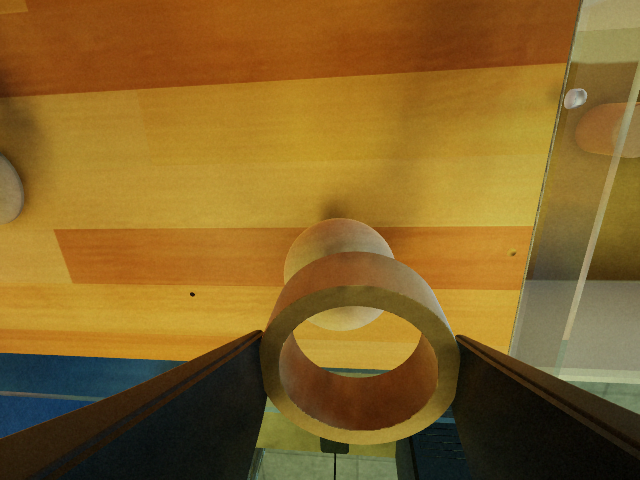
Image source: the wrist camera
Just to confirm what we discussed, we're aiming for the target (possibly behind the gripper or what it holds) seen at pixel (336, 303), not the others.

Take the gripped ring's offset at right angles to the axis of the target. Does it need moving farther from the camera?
Yes.

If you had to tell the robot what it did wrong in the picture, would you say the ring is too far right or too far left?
I'd say it's too far right.
